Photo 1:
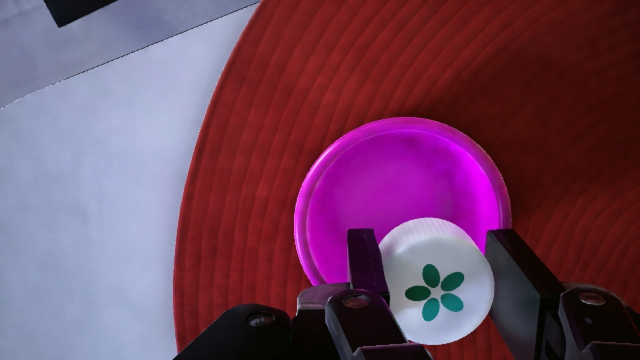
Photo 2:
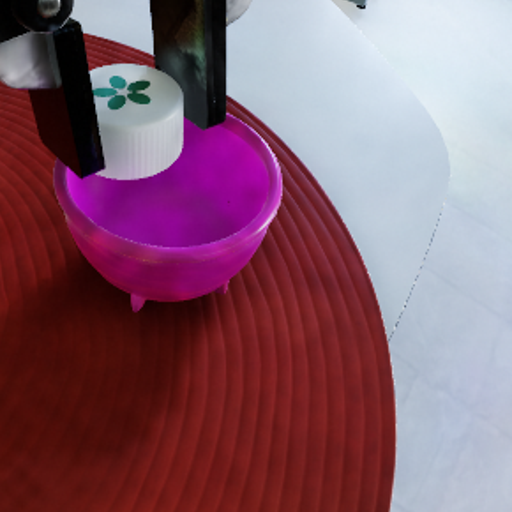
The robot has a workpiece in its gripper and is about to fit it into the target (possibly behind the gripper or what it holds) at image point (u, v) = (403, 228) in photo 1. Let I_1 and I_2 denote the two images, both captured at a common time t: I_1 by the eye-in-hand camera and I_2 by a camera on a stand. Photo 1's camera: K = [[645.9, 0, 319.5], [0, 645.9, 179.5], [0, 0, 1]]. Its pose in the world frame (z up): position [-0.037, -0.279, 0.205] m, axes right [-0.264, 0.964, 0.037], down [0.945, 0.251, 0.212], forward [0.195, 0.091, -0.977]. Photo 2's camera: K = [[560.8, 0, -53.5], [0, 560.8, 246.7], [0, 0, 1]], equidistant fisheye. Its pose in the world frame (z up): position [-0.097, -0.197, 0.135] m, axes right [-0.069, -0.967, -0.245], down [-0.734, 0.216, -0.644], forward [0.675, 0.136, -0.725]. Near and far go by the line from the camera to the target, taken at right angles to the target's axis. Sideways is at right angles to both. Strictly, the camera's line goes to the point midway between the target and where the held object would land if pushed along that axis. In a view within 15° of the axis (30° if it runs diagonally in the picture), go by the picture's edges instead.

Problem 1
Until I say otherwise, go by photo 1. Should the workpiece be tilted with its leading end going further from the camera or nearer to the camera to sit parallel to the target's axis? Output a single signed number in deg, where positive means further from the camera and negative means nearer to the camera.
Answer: 1
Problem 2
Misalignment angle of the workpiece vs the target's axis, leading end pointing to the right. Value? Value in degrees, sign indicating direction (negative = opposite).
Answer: 1
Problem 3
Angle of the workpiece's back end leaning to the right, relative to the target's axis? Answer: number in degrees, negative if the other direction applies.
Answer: -1
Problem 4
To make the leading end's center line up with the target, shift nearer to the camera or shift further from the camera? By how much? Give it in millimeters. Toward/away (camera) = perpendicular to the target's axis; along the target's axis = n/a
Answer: nearer, 12.5 mm
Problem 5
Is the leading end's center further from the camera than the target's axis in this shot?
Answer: yes
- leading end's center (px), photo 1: (425, 268)
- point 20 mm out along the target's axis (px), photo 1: (417, 251)
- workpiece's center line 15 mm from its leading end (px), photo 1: (436, 291)
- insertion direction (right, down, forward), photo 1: [-0.04, -0.21, 0.98]
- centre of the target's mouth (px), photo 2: (168, 164)
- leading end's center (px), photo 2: (126, 143)
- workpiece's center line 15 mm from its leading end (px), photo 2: (123, 95)
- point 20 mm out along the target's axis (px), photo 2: (169, 99)
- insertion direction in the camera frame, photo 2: [0.25, 0.64, 0.73]
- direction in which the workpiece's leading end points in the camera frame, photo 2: [0.24, 0.66, 0.71]
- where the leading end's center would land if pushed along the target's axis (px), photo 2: (126, 149)
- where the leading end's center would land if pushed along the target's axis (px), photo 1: (423, 266)
